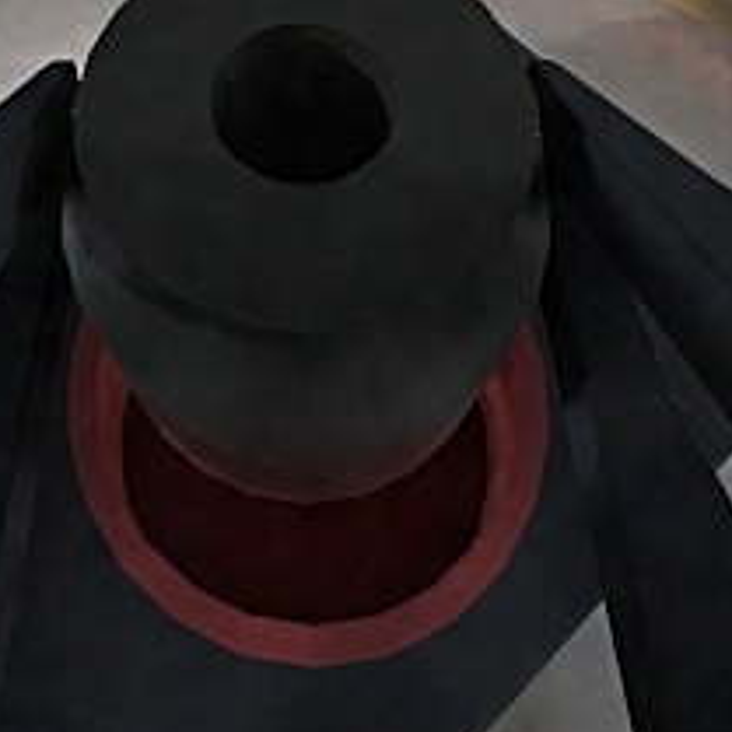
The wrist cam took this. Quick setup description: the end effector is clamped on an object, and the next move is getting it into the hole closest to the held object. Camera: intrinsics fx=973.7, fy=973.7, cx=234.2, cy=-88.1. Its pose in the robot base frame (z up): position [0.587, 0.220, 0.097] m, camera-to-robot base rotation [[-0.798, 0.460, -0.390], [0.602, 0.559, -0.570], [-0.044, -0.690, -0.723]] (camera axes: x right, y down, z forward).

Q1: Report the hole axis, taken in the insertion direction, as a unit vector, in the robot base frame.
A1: [0.00, 0.00, -1.00]
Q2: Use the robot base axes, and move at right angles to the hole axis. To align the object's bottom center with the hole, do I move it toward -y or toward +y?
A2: +y
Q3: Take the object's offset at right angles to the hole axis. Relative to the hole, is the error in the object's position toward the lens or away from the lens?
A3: Away from the lens
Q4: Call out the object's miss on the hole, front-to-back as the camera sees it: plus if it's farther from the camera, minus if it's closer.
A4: +9 mm
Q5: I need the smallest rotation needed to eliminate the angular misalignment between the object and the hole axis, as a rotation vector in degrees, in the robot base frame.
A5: [0, 0, 0]
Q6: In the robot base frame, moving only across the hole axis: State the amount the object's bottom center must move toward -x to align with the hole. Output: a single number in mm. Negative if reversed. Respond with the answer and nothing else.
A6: -5
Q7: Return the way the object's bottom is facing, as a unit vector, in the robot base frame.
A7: [0.00, 0.00, -1.00]
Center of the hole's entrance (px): [304, 368]
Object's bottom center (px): [300, 292]
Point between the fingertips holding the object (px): [299, 101]
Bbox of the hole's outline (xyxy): [96, 178, 518, 625]
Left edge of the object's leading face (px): [117, 284]
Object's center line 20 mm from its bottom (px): [301, 222]
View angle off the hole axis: 19°
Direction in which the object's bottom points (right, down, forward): [0.05, 0.69, 0.72]
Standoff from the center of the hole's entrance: 1 mm
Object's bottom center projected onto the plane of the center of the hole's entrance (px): [300, 296]
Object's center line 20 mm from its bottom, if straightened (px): [301, 221]
